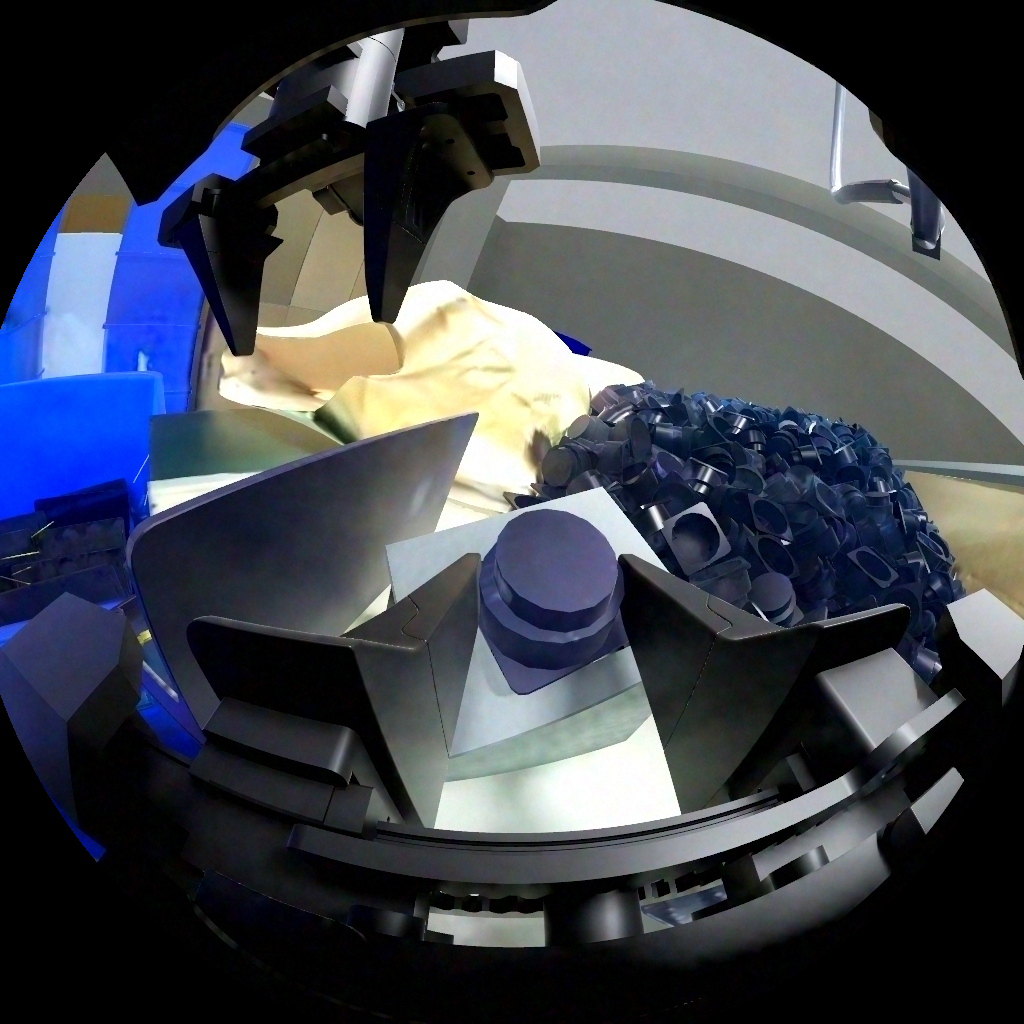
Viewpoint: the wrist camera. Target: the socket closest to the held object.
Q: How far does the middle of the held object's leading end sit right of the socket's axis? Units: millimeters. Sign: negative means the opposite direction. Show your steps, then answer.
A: Leading end at (547, 612), socket at (539, 606)
Gap along the axis ≈ 0.9 mm
Pushed straight in, it lands at (546, 613)
Its miss has a component of 8.4 px right
Scale that way ≈ 3.13 px/mm
Offset = 8.4 / 3.13 = 2.7 mm
Final answer: 2.7
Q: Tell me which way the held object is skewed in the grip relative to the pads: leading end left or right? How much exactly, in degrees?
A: 0°
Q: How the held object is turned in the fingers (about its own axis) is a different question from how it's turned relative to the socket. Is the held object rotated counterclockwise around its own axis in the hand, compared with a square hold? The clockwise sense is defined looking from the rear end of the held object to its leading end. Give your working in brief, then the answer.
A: Across its leading end, its midline runs from (484, 638) to (602, 586)
Square in the fingers, that would run from (478, 611) to (612, 610)
So it's rolled about 27° counterclockwise
Final answer: Yes
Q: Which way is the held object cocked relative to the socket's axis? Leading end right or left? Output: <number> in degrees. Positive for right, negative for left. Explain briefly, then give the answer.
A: Leading end at (547, 612)
20 mm back along its center line: (553, 575)
If it were straight, that would be at (552, 576)
The difference has a component of 0.8 px right
At about 3.66 px/mm, that's 0.8 / 3.66 = 0.2 mm
Its rear end leans asin(0.2 / 20) = 1° that way, so its leading end points left
Final answer: -1
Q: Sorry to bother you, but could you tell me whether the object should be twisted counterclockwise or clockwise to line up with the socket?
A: Clockwise
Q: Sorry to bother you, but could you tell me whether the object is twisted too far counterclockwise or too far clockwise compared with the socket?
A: Counterclockwise
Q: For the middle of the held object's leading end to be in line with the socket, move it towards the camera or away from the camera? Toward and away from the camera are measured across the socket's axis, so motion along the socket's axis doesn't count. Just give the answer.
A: Away
